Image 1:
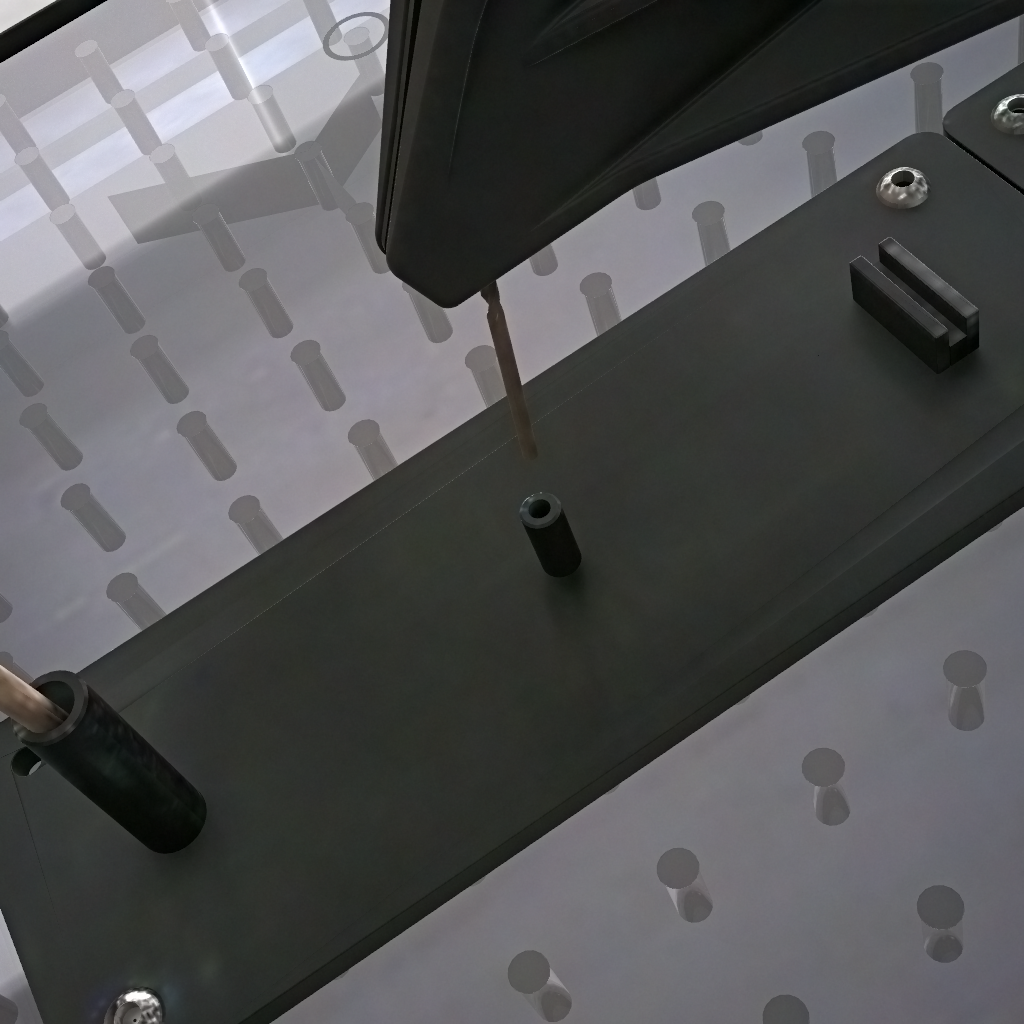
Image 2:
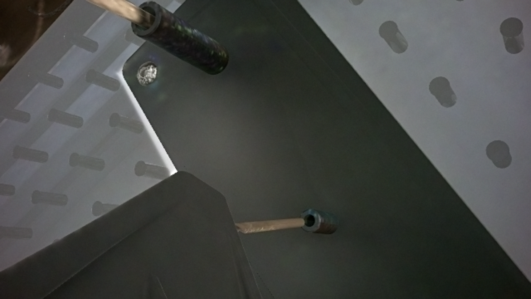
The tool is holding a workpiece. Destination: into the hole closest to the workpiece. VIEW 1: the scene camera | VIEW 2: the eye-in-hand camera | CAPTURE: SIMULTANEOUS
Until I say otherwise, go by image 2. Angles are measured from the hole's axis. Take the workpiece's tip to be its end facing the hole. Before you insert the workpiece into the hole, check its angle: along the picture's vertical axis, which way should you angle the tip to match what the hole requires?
Down
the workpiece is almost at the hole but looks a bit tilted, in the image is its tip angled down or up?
its tip is angled up.
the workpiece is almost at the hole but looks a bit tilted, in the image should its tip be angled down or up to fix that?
its tip should be angled down.
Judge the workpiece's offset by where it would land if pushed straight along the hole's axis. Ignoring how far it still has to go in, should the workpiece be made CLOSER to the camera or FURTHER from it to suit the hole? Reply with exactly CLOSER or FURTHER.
FURTHER
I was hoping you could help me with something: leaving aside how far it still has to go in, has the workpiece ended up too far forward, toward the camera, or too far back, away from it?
forward
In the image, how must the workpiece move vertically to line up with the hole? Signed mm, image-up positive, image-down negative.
+0.8 mm
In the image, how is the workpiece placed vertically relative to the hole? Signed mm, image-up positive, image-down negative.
-0.8 mm
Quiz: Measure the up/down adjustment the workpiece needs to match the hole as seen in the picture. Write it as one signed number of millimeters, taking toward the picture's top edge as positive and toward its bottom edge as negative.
+0.8 mm
